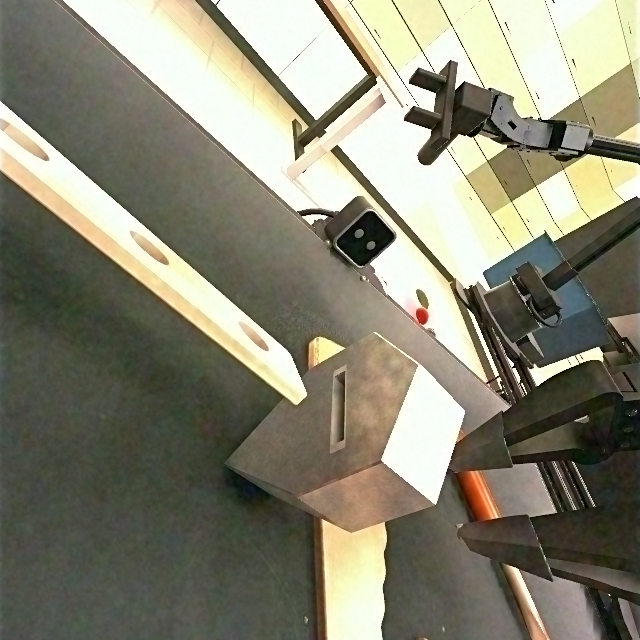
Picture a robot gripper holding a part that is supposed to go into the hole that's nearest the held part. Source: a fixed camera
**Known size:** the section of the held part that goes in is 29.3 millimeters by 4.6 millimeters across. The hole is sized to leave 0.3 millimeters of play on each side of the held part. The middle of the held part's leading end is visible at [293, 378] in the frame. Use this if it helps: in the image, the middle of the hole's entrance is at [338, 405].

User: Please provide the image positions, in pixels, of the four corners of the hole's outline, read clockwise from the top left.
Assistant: [334, 376], [345, 370], [344, 439], [331, 445]

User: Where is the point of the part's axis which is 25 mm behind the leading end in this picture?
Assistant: [236, 330]

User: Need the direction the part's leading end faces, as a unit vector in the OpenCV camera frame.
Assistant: [0.64, 0.62, 0.45]

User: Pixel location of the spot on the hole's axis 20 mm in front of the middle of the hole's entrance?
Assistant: [299, 371]

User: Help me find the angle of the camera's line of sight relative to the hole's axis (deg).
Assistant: 54.5

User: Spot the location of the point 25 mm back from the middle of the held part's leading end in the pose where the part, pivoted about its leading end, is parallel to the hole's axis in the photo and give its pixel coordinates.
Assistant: [236, 330]

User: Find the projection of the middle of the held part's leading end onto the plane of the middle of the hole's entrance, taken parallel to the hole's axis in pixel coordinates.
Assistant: [331, 409]

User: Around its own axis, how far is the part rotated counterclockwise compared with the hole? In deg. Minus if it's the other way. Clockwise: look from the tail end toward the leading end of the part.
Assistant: 23.3

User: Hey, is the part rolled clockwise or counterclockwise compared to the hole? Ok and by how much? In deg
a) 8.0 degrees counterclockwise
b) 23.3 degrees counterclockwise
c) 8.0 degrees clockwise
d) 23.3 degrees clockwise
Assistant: b

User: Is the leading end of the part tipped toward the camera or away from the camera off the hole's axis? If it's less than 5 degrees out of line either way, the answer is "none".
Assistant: none

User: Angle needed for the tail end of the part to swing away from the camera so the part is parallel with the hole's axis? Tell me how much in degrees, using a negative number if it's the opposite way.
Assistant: 0.8

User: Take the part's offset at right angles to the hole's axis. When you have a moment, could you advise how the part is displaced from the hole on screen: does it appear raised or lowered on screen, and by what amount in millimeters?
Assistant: Lowered, 2.7 mm
